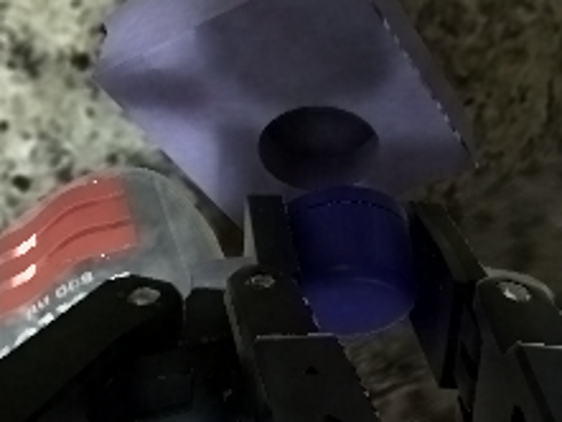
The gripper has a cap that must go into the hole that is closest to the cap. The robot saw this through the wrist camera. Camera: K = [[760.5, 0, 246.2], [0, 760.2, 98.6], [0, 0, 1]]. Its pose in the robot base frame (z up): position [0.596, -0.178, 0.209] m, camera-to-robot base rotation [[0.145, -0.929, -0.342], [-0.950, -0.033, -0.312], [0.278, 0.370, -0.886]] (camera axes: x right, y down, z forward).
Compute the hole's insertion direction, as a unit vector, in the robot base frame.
[0.38, -0.29, -0.88]

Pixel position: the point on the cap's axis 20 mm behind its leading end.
(347, 306)

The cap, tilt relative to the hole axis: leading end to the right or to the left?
left

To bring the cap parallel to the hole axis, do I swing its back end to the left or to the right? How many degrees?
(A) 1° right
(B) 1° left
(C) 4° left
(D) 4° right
C

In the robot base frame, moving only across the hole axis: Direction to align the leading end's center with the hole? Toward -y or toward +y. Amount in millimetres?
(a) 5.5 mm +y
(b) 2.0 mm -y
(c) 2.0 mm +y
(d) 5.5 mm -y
c

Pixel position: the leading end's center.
(340, 224)

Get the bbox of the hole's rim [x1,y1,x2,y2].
[258, 105, 380, 191]

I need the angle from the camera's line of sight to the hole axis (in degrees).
46°

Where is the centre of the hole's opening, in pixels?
(318, 150)

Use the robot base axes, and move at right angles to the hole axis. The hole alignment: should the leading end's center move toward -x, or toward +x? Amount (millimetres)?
-x, 9.4 mm

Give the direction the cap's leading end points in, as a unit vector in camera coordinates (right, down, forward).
[0.01, -0.72, 0.69]

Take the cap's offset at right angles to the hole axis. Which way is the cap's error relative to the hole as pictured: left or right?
Right

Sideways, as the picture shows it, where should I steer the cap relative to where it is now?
Further left

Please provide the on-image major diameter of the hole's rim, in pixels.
123 px

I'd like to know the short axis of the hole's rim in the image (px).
85 px

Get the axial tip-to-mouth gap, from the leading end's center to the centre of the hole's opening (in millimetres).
31.6 mm

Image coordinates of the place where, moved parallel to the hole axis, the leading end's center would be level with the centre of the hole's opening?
(339, 125)

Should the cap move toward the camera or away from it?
away

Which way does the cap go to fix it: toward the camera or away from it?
Away from the camera, 9.4 mm.

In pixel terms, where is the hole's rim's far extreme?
(319, 191)

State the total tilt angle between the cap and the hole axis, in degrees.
6°
